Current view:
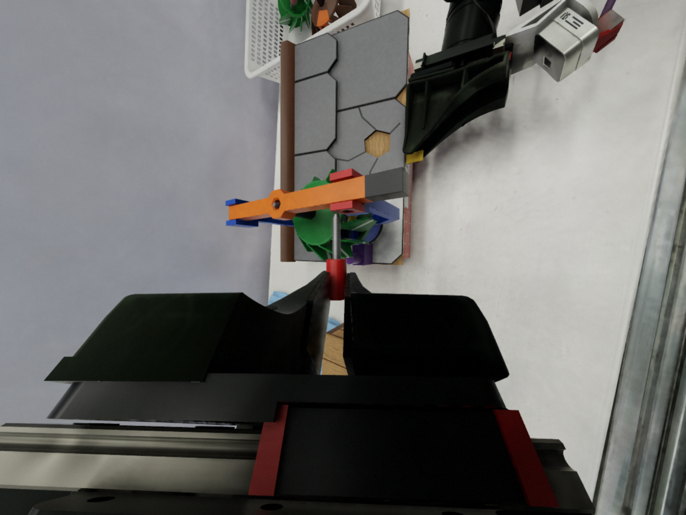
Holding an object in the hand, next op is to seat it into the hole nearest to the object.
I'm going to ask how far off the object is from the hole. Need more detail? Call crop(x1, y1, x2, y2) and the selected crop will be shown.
crop(290, 170, 390, 270)
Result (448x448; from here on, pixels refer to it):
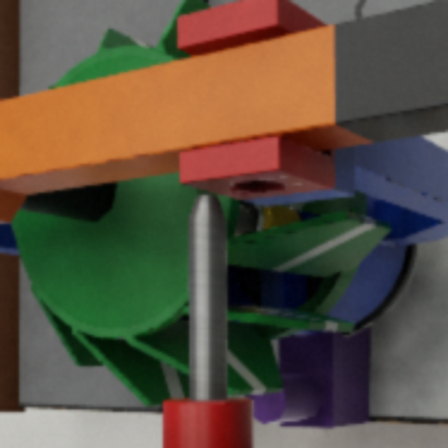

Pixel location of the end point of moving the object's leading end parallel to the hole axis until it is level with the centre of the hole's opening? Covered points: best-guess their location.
(207, 185)

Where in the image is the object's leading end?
(207, 195)

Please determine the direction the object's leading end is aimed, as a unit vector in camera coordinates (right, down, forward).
[-0.01, -1.00, -0.04]

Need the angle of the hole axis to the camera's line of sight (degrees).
79.5 deg

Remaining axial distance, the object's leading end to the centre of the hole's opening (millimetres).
2 mm

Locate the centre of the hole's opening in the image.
(257, 186)

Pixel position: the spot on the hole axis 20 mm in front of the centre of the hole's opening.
(259, 313)
